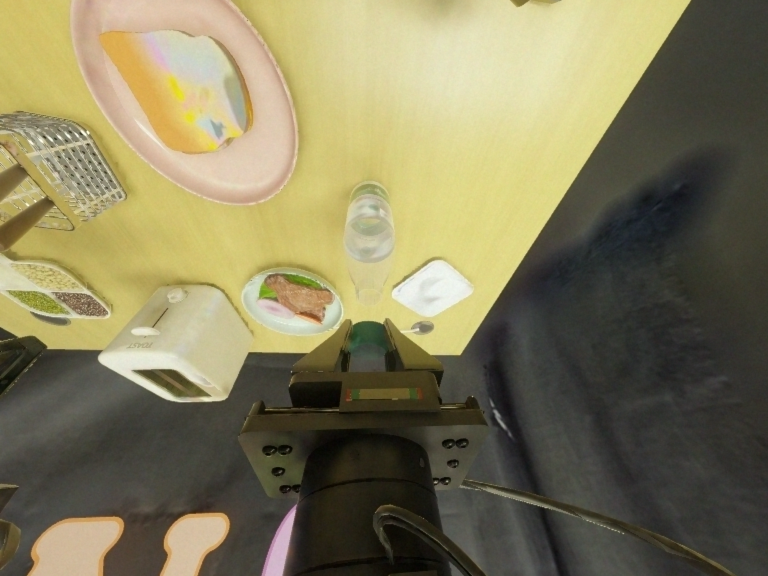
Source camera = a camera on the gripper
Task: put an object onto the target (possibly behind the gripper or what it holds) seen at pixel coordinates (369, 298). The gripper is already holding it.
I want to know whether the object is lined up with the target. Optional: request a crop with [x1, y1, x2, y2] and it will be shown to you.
[300, 260, 420, 380]
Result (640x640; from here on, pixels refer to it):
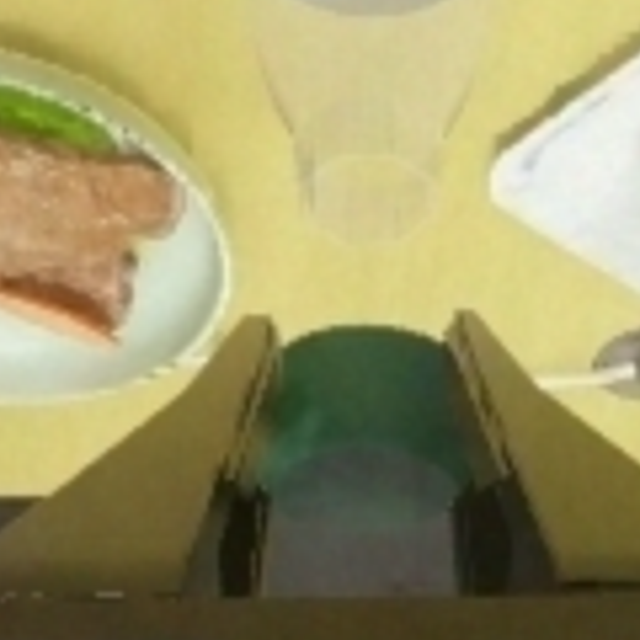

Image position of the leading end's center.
(366, 380)

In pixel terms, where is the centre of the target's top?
(369, 202)

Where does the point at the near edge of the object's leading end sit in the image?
(366, 323)

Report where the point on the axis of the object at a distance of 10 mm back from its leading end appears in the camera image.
(364, 439)

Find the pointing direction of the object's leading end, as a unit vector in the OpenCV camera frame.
[-0.02, -0.75, 0.66]

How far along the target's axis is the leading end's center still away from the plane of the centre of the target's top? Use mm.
32.5 mm

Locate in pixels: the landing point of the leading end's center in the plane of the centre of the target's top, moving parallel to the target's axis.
(367, 224)

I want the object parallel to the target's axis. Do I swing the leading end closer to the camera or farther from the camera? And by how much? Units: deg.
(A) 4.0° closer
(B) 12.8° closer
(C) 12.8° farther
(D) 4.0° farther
D

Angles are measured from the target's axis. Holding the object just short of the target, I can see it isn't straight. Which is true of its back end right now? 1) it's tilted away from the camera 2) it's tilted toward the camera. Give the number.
1

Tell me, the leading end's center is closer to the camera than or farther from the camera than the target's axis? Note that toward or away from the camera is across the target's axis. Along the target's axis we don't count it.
farther

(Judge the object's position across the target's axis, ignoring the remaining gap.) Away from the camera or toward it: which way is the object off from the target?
away
